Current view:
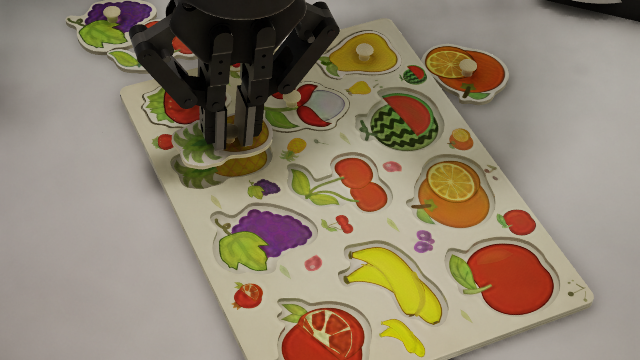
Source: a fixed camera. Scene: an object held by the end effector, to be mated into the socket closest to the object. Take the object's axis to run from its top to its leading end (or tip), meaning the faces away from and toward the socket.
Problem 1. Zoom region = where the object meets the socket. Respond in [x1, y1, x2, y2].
[120, 50, 330, 260]
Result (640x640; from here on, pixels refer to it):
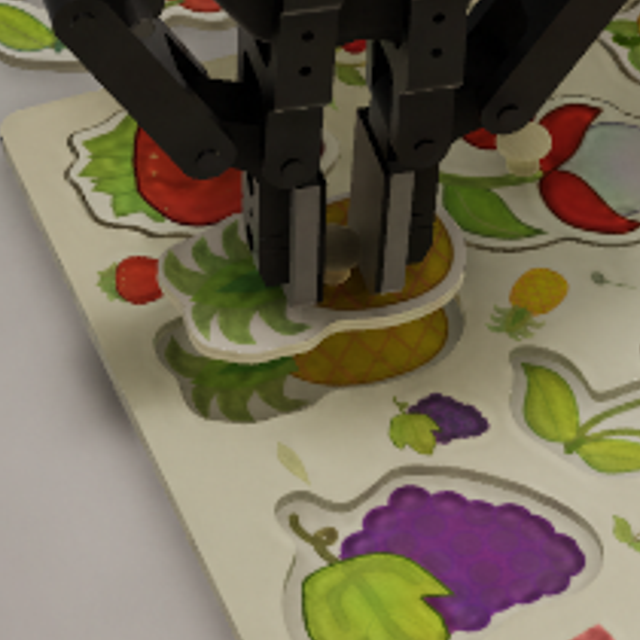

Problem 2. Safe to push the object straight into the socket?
Not yet. Tilt the object's top 5.1 degrees to the left and 4.6 degrees away from the viewer, pivoting on its leading end. Shift the object 0.8 mm to the left. Then slide it straight in.
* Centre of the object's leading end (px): (316, 274)
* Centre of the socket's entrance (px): (315, 338)
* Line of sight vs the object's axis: 40.2 degrees
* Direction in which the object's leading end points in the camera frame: [-0.13, 0.62, 0.78]
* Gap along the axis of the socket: 20.4 mm
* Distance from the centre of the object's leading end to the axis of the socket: 0.9 mm
